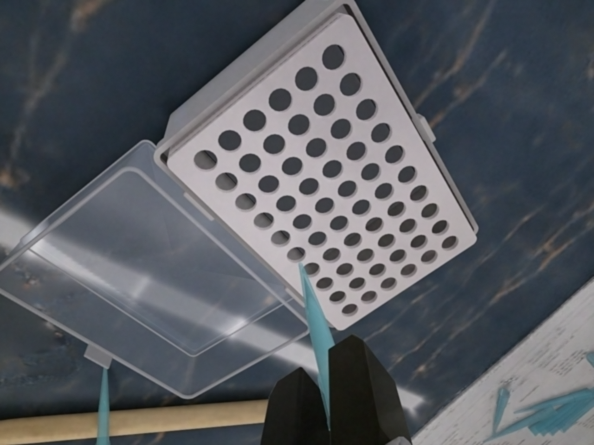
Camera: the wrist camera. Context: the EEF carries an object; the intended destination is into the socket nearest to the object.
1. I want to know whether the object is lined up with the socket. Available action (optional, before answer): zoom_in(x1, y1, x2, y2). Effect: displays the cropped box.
zoom_in(250, 210, 350, 310)
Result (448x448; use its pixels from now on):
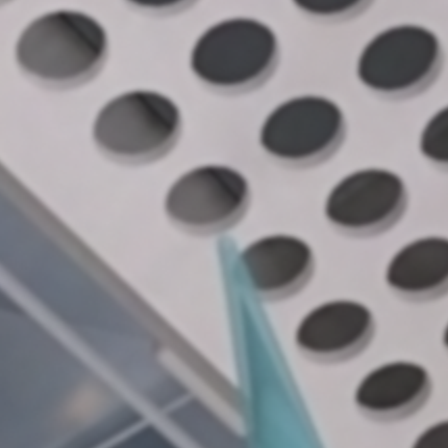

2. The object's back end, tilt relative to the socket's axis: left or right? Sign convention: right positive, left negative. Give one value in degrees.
-1.5

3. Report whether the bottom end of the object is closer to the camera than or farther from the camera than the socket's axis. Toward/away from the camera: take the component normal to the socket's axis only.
farther

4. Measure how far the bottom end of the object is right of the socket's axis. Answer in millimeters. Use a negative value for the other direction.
0
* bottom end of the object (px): (225, 241)
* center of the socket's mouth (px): (208, 202)
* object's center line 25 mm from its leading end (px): (281, 435)
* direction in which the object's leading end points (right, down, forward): [-0.16, -0.51, 0.85]
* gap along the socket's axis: 4 mm
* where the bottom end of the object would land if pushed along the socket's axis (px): (216, 216)
